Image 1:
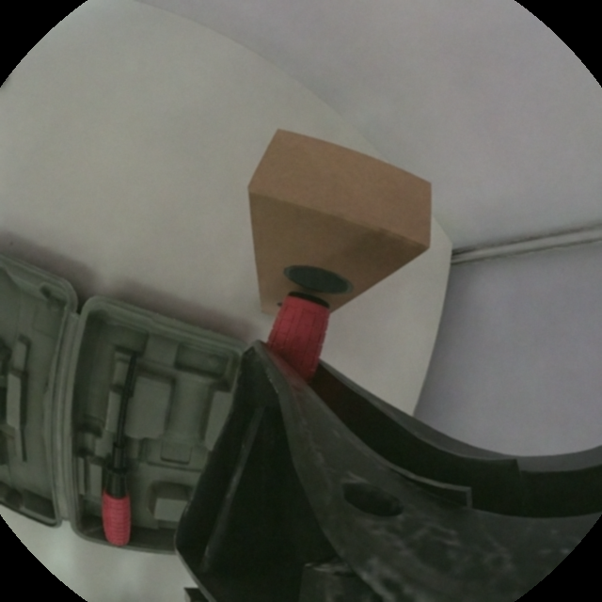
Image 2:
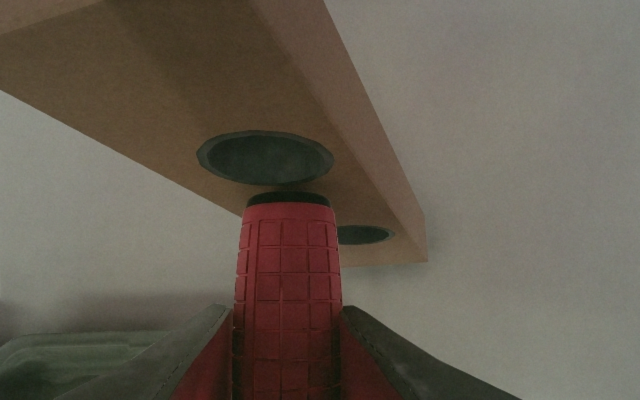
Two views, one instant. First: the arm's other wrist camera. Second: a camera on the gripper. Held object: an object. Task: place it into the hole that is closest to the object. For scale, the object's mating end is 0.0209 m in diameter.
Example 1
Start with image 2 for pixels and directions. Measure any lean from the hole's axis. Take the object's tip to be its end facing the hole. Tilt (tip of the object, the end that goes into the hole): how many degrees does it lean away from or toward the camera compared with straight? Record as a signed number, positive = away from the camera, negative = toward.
-7°
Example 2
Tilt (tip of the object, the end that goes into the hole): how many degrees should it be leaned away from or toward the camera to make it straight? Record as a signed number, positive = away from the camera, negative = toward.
7°
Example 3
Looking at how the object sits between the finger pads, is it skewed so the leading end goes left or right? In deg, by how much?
0°
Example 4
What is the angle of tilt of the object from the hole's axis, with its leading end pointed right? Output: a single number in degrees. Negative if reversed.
-1
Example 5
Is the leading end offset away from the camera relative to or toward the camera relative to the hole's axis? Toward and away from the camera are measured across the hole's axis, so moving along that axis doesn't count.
Away
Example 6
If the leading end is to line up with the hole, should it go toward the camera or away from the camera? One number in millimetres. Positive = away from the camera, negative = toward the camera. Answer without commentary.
-10.1
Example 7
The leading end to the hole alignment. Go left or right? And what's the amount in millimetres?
4.7 mm left
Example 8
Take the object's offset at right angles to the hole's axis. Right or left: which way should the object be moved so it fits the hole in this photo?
left
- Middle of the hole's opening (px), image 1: (318, 281)
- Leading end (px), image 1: (310, 295)
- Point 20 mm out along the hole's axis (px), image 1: (303, 335)
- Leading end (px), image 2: (289, 194)
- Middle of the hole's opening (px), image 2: (266, 162)
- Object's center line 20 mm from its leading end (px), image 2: (288, 290)
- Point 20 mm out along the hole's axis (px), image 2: (262, 265)
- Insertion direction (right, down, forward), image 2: [0.00, -0.95, 0.32]
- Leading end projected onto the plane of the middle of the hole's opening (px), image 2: (289, 182)
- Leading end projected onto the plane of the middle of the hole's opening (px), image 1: (312, 288)
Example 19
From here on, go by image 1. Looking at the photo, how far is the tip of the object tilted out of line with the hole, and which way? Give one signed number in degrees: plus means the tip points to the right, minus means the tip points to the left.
3°
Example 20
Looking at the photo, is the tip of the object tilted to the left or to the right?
To the right.
